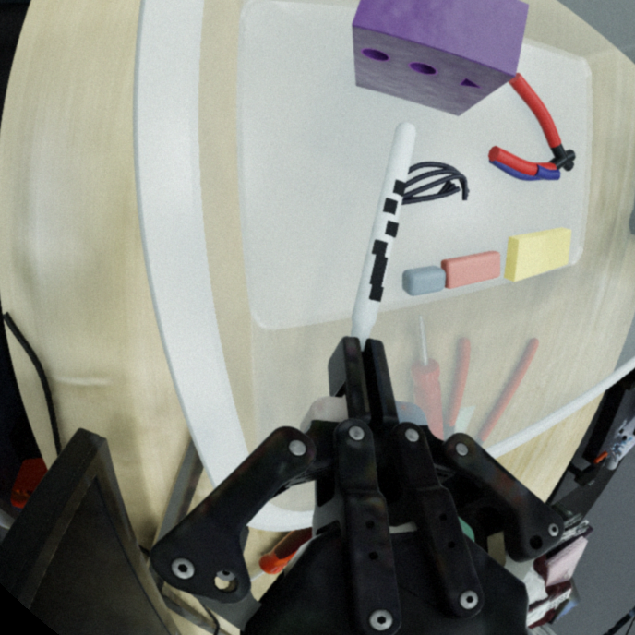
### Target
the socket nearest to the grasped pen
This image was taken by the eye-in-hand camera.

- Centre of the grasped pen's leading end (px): [406, 126]
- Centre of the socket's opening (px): [423, 68]
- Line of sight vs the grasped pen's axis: 61 degrees
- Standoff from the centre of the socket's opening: 29.1 mm
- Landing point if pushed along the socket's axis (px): [422, 70]
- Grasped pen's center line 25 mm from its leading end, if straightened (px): [392, 178]
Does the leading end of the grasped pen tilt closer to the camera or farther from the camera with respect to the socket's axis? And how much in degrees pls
18 degrees farther
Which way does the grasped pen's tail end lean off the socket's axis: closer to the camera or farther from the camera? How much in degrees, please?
18 degrees closer
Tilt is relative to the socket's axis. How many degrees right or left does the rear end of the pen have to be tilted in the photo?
3° left.
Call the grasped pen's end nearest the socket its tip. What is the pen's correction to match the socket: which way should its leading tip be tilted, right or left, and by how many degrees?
Right, 3 degrees
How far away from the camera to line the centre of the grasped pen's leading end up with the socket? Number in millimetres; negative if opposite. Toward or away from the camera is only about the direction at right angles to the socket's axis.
-2.3
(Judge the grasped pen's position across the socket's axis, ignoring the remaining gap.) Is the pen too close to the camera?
No.
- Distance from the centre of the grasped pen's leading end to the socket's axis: 2.3 mm
